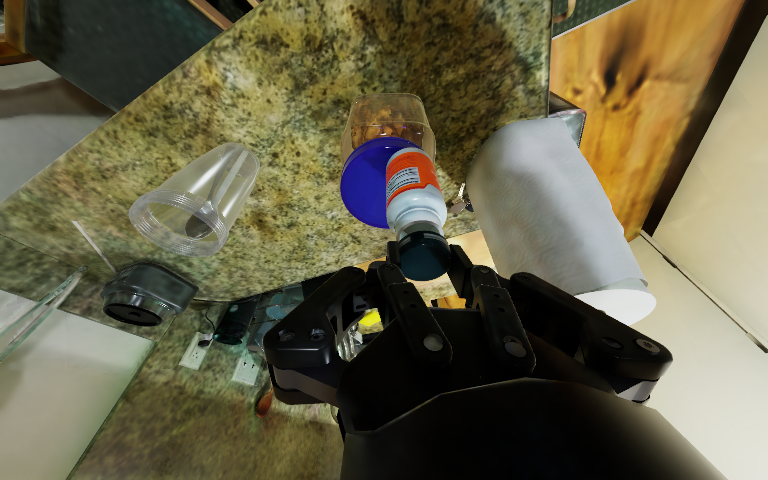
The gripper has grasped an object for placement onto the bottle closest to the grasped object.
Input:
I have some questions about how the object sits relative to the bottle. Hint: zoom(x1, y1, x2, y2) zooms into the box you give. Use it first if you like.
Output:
zoom(370, 190, 470, 290)
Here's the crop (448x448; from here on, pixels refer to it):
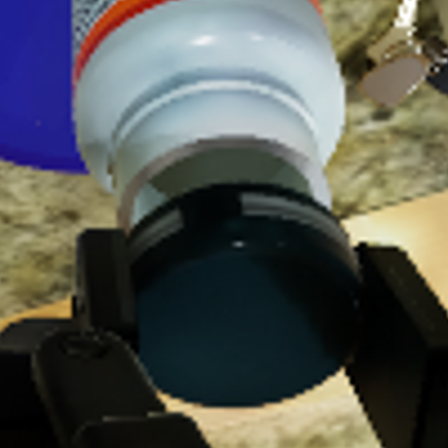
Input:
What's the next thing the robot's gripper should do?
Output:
Swing the object's rear end 4 degrees further from the camera, pivoting on its leading end. Shift the object 0.6 mm nearer to the camera. Then guide it straight on.
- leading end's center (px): x=232, y=271
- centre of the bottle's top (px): x=223, y=215
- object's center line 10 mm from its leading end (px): x=239, y=316
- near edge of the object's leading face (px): x=219, y=181
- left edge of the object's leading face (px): x=115, y=287
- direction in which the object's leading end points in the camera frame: [0.01, -0.66, 0.75]
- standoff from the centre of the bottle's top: 12.3 mm
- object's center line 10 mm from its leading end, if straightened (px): x=239, y=319
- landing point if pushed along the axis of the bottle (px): x=224, y=217
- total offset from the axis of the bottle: 0.6 mm
